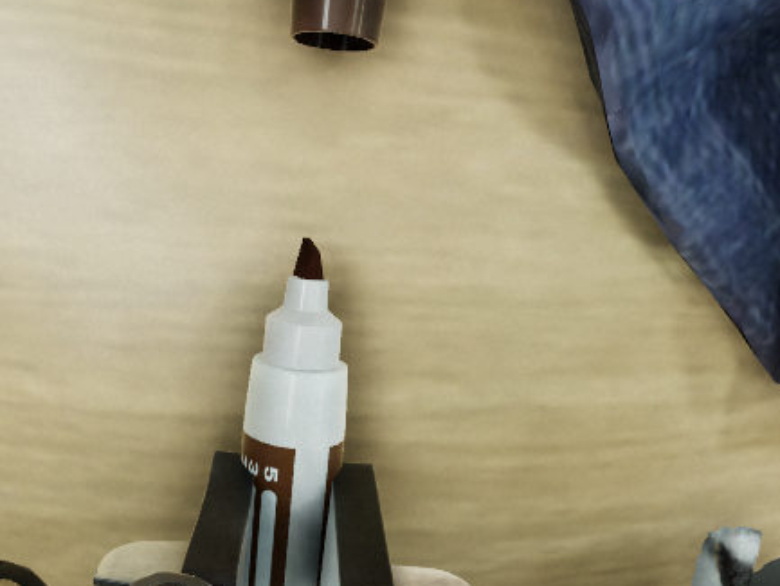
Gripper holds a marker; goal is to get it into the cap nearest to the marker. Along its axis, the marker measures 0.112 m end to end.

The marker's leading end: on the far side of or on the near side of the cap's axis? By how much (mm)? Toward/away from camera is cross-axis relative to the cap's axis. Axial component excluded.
2.0 mm to the near side
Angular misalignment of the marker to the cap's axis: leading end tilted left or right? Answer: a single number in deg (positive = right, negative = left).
0
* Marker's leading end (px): (310, 238)
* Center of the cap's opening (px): (334, 41)
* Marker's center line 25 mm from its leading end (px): (296, 385)
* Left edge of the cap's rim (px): (293, 37)
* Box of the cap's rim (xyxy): [294, 31, 374, 51]
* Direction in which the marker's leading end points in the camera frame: [0.10, -0.99, 0.12]
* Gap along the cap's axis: 33.3 mm
